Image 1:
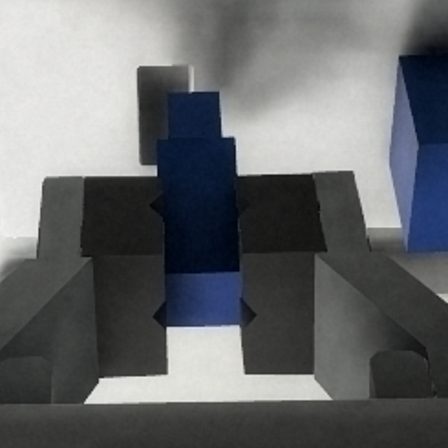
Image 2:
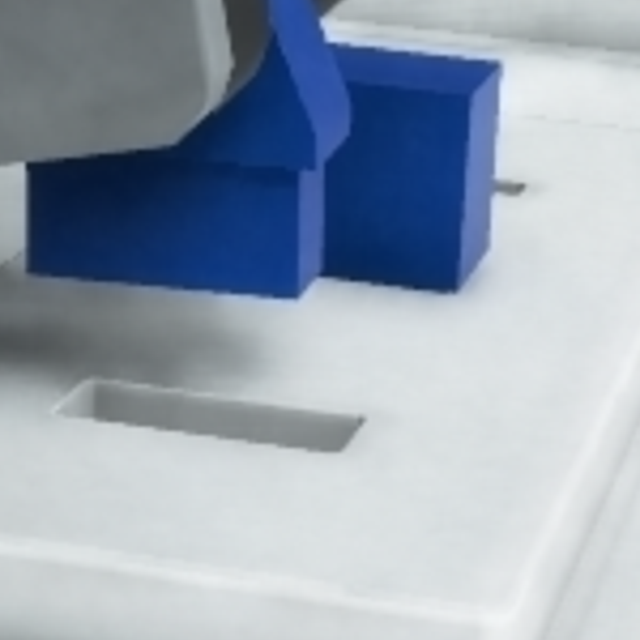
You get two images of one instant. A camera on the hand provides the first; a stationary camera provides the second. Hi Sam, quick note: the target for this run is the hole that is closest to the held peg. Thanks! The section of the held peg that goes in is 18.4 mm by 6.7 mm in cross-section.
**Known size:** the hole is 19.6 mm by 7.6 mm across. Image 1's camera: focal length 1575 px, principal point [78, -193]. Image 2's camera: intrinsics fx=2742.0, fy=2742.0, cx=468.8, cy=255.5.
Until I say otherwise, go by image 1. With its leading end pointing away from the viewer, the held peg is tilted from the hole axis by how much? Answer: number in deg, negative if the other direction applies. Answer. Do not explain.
2

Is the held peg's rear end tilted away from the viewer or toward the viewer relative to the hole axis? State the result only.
Toward

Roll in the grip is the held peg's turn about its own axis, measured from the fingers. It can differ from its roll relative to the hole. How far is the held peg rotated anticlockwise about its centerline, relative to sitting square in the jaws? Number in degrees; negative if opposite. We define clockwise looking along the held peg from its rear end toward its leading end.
1

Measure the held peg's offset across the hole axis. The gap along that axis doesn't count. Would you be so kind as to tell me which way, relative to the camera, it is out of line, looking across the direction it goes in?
Toward the camera

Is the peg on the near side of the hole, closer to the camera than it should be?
Yes

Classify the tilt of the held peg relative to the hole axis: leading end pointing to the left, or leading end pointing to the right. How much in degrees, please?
Right, 1 degree
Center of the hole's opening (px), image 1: [165, 116]
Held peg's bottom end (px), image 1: [194, 142]
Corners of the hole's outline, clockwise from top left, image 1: [136, 67], [192, 65], [194, 164], [140, 166]
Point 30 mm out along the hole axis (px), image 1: [175, 300]
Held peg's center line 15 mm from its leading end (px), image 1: [199, 232]
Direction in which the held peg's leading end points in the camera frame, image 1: [0.02, -0.56, 0.82]
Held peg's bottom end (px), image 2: [175, 272]
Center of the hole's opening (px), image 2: [210, 413]
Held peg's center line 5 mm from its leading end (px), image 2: [176, 200]
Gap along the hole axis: 8.3 mm
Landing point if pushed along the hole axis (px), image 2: [170, 388]
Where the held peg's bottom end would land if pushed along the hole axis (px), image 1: [191, 96]
